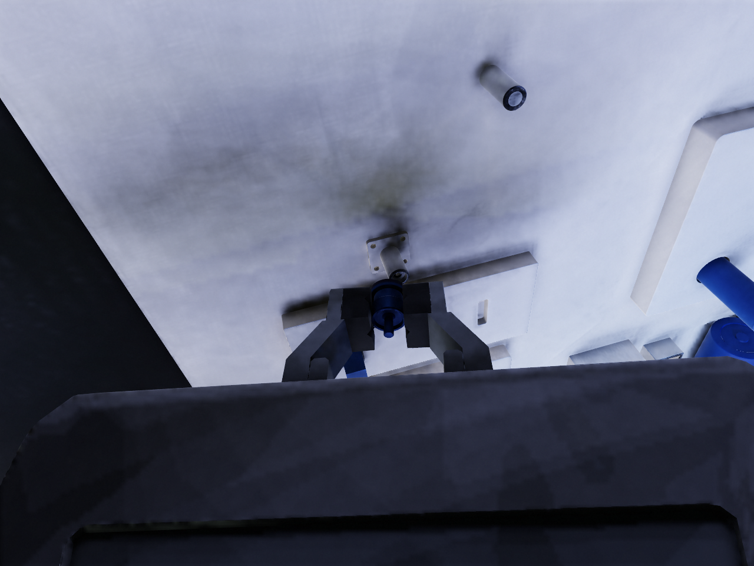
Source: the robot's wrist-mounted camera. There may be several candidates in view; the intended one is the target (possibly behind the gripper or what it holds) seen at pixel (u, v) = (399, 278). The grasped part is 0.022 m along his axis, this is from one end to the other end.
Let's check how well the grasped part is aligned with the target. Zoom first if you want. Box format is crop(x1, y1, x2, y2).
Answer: crop(330, 240, 440, 350)
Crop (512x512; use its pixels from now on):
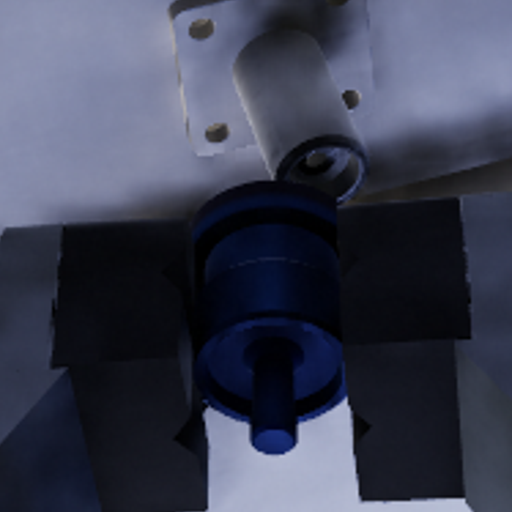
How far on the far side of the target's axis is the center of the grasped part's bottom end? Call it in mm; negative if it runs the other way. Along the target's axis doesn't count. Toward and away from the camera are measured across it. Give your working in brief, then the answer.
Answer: Leading end at [272, 240], target at [323, 177]
Gap along the axis ≈ 6.4 mm
Pushed straight on, it lands at [252, 188]
Its miss has a component of 15.8 px to the near side
Scale that way ≈ 8.43 px/mm
Offset = 15.8 / 8.43 = 1.9 mm
Answer: -1.9
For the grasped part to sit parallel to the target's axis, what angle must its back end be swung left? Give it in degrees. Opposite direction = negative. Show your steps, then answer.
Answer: Leading end at [272, 240]
20 mm back along its center line: [273, 424]
If it were straight, that would be at [340, 418]
The difference has a component of 64.2 px left
At about 13.24 px/mm, that's 64.2 / 13.24 = 4.8 mm
Its back end leans asin(4.8 / 20) = 14° that way, so its leading end points right
Answer: -14
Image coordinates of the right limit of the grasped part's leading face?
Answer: [356, 221]
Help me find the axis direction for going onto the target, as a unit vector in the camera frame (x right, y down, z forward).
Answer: [-0.24, -0.66, 0.71]
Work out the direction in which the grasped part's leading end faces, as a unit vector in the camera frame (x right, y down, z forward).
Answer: [0.01, -0.68, 0.73]
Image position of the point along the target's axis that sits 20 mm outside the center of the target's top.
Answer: [393, 344]
